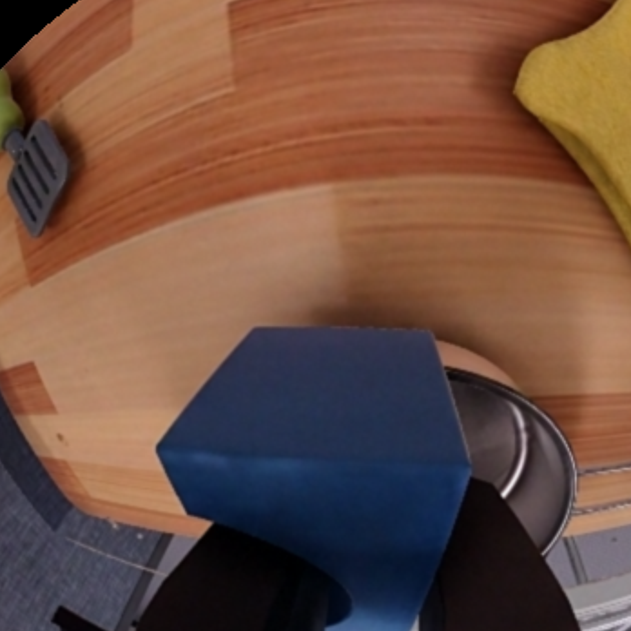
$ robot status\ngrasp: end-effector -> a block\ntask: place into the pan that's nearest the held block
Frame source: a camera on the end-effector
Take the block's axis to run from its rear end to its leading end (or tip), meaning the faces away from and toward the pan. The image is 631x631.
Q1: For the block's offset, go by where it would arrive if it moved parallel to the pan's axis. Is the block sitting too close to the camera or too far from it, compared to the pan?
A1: Too close

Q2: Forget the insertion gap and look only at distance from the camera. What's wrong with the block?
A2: Too close to the camera.

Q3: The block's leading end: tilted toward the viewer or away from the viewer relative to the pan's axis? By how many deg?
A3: 0.8 degrees toward

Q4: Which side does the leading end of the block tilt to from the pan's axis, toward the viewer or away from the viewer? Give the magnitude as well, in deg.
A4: 0.8 degrees toward

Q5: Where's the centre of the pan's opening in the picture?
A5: [396, 533]

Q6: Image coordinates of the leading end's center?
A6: [344, 465]

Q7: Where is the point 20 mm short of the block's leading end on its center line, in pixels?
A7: [332, 548]

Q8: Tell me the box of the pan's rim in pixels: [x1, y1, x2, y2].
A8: [222, 376, 570, 601]

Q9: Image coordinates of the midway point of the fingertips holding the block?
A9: [377, 496]

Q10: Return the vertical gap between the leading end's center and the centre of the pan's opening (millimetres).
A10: 1.8

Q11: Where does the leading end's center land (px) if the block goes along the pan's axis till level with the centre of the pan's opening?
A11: [345, 459]
